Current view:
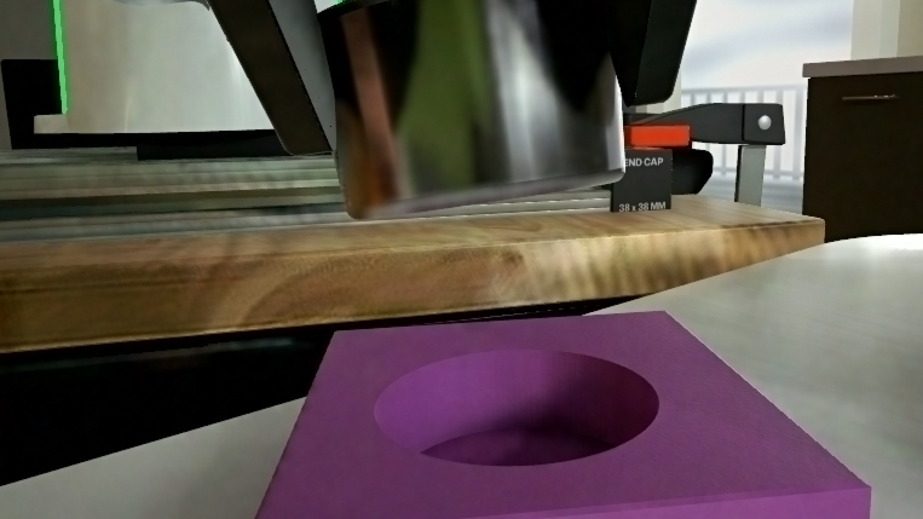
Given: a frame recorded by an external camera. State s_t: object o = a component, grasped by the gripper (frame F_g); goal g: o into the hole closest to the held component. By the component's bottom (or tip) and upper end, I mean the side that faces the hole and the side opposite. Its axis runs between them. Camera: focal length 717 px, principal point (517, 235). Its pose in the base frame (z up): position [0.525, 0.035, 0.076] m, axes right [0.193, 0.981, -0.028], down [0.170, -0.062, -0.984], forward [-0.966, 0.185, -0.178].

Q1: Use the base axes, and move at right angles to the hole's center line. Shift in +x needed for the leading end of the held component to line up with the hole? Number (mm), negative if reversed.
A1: -1.7

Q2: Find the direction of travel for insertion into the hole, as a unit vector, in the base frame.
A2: [0.00, 0.00, -1.00]

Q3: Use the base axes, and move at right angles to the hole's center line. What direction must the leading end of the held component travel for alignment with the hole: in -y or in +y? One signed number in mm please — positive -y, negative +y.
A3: -4.3

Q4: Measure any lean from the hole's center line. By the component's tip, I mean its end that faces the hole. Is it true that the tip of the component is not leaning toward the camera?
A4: No

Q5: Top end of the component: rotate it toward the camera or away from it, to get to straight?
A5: Toward

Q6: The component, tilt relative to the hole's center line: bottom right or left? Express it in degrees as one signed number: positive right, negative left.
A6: 6

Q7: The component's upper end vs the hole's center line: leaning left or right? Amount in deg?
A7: left, 6°

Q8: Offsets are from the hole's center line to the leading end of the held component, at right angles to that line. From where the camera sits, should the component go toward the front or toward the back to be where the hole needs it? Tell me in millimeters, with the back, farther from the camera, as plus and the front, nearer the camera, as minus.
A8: +2.4 mm

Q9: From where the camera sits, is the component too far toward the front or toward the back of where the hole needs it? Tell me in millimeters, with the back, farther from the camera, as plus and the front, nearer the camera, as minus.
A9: -2.4 mm

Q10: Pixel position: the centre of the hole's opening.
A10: (516, 396)

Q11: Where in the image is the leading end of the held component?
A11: (488, 201)

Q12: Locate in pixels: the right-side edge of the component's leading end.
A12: (624, 181)

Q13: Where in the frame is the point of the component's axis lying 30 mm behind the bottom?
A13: (462, 28)

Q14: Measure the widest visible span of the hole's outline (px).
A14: 284 px

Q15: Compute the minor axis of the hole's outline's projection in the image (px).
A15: 116 px

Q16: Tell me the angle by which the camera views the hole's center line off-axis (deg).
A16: 67°

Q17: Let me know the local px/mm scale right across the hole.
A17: 5.3

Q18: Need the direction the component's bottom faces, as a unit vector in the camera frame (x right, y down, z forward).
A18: [0.14, 0.99, 0.07]

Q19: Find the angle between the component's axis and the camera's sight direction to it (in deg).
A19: 89°

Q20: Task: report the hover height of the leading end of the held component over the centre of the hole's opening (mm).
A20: 37.3 mm

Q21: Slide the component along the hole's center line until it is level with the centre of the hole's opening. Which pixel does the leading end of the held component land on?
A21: (495, 402)
